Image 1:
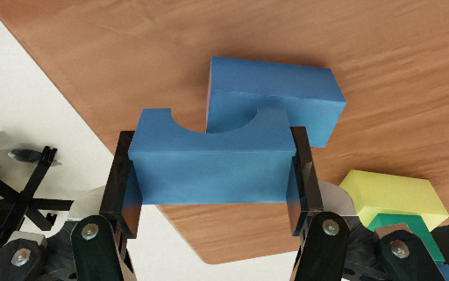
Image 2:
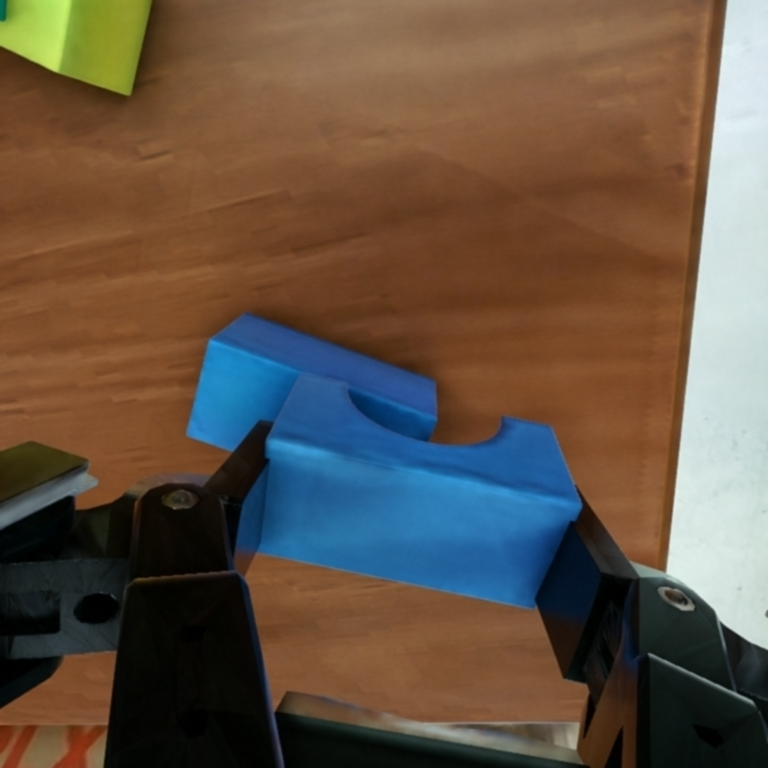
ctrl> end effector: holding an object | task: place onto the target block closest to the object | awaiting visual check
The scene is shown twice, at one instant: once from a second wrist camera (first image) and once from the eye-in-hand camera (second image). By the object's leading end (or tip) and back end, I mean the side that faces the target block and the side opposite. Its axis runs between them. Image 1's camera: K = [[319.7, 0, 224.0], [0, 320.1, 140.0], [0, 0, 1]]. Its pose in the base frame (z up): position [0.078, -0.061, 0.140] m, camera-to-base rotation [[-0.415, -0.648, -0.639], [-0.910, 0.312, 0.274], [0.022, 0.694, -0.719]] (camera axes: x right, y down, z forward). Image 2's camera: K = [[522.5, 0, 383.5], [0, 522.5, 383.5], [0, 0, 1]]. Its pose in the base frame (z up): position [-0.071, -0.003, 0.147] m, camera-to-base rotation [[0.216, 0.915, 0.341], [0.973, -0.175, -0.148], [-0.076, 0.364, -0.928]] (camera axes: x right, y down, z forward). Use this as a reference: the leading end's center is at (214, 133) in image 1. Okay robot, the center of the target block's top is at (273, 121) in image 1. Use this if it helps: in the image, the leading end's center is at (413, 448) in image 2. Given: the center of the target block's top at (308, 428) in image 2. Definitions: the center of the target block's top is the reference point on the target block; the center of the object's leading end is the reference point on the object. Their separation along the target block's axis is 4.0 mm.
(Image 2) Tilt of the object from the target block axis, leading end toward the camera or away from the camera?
Toward
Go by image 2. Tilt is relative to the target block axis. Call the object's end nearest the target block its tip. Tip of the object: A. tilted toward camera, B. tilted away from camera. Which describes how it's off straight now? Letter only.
A
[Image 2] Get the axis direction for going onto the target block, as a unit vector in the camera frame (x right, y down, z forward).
[0.08, -0.36, 0.93]
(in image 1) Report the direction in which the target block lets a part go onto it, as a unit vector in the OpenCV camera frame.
[-0.02, -0.69, 0.72]
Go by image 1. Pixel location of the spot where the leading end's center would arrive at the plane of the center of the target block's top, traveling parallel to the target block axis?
(214, 127)
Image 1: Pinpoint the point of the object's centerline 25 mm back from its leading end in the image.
(213, 172)
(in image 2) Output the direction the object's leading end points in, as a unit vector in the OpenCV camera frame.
[0.08, -0.44, 0.89]
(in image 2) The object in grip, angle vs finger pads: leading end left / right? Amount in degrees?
0 degrees
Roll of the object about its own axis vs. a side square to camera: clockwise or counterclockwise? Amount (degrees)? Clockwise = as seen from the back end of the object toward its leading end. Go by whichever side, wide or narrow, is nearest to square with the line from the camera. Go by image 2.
Clockwise, 9 degrees
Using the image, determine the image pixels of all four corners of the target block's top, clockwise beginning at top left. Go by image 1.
(210, 88), (348, 101), (325, 148), (204, 139)
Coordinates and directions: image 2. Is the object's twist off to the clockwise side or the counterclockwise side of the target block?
counterclockwise
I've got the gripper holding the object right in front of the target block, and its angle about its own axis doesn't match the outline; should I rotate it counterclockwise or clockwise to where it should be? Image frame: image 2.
Rotate it 8° clockwise.
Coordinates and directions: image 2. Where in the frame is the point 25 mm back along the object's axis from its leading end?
(409, 516)
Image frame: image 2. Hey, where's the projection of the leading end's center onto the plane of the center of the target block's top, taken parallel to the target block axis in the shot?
(414, 440)
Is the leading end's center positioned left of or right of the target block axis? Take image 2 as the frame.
Right
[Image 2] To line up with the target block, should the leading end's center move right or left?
Left
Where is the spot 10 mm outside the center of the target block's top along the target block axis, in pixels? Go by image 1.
(276, 136)
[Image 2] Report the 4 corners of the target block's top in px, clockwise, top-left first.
(206, 337), (440, 419), (400, 511), (184, 437)
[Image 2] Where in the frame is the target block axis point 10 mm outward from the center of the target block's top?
(299, 447)
